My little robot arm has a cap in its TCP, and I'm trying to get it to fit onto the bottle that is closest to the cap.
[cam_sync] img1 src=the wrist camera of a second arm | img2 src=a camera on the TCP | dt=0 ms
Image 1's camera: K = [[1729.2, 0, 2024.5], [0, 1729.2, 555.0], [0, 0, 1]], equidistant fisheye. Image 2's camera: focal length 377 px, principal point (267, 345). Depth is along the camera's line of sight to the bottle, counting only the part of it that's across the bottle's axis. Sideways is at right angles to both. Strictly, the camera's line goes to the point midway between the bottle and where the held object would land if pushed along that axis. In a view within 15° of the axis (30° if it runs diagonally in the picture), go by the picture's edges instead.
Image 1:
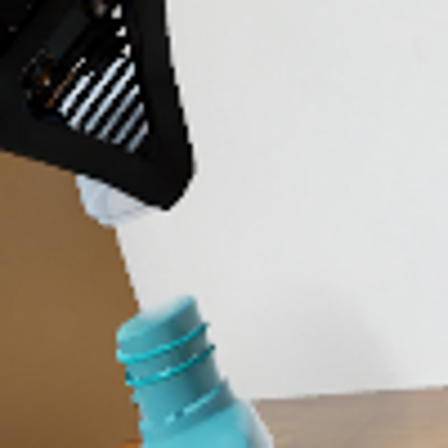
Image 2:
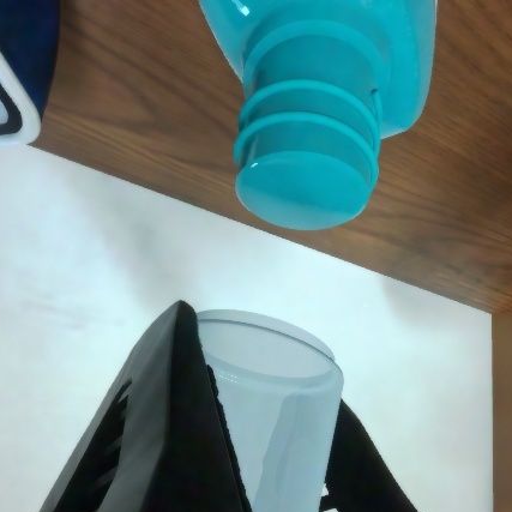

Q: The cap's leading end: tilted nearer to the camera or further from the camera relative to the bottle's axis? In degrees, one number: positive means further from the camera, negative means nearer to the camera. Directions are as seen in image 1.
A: 14
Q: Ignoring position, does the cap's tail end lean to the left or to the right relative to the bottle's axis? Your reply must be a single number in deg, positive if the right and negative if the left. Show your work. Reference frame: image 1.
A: Leading end at (142, 194)
20 mm back along its center line: (124, 123)
If it were straight, that would be at (124, 119)
The difference has a component of 1.1 px to the left
At about 3.53 px/mm, that's 1.1 / 3.53 = 0.3 mm
Its tail end leans asin(0.3 / 20) = 1° that way, so its leading end points to the right
=> -1
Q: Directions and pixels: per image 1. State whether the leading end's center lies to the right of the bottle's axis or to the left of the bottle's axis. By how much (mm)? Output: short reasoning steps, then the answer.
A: Leading end at (142, 194), bottle at (154, 313)
Gap along the axis ≈ 29.7 mm
Pushed straight on, it lands at (174, 302)
Its miss has a component of 21.9 px to the right
Scale that way ≈ 3.43 px/mm
Offset = 21.9 / 3.43 = 6.4 mm
=> Right, 6.4 mm
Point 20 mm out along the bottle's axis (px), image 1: (133, 240)
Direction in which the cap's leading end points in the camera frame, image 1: [-0.24, 0.76, 0.60]
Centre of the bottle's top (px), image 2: (300, 201)
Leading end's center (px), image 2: (258, 348)
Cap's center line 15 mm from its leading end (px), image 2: (238, 422)
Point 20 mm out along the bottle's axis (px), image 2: (288, 297)
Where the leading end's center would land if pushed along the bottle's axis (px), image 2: (276, 210)
